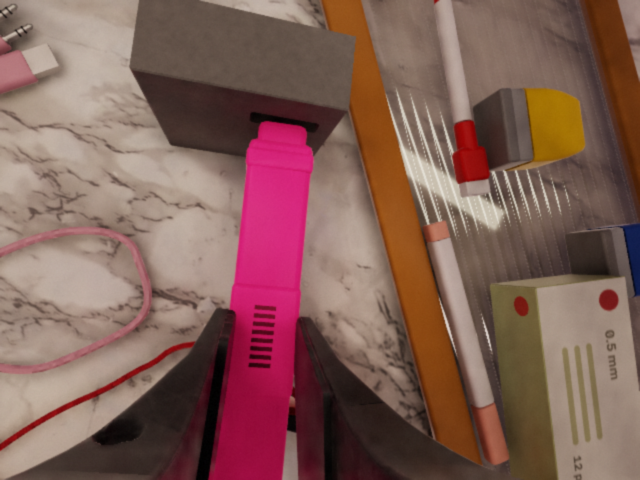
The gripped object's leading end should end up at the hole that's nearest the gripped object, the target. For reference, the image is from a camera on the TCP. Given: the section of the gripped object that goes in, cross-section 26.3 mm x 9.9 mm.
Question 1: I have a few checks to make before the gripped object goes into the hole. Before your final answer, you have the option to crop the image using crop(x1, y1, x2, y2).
crop(140, 40, 440, 340)
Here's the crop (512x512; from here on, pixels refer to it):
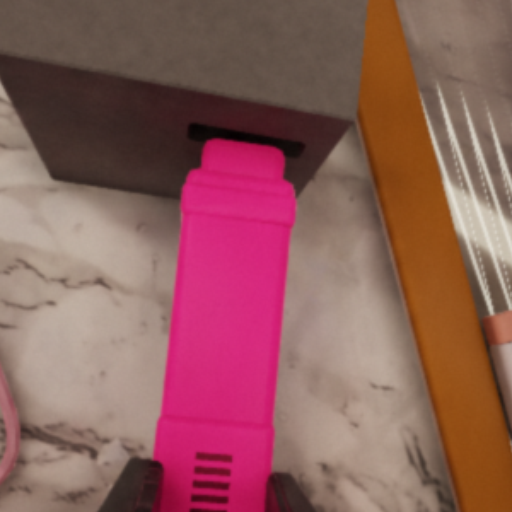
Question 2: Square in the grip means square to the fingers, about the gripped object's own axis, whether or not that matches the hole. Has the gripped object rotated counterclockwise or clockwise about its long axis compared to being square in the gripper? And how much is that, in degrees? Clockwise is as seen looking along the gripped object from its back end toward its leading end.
1° counterclockwise
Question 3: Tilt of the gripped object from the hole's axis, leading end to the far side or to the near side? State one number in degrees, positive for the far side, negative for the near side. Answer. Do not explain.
1
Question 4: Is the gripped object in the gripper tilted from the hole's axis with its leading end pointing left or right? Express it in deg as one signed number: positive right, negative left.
0
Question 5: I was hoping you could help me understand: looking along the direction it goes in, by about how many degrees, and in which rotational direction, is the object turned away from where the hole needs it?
4° counterclockwise
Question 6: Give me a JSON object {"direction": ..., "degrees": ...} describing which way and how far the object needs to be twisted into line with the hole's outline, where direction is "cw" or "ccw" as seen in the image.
{"direction": "cw", "degrees": 4}
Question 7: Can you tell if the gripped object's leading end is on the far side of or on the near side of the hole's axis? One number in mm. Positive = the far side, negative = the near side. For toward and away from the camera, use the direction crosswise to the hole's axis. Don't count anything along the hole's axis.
2
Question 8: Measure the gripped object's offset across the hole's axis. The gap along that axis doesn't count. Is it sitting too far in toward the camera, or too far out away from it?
Too far out away from it
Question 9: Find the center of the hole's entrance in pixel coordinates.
(246, 141)
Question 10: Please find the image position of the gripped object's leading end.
(245, 144)
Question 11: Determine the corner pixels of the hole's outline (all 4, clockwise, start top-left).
(188, 122), (307, 143), (298, 158), (186, 139)
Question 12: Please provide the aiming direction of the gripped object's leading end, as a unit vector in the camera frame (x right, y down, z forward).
[0.09, -0.99, 0.10]
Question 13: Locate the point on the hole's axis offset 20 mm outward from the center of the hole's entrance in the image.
(237, 224)
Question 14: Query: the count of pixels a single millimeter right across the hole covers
4.3
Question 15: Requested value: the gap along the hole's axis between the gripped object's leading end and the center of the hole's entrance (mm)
0
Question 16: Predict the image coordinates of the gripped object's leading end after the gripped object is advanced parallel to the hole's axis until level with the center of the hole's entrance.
(245, 144)
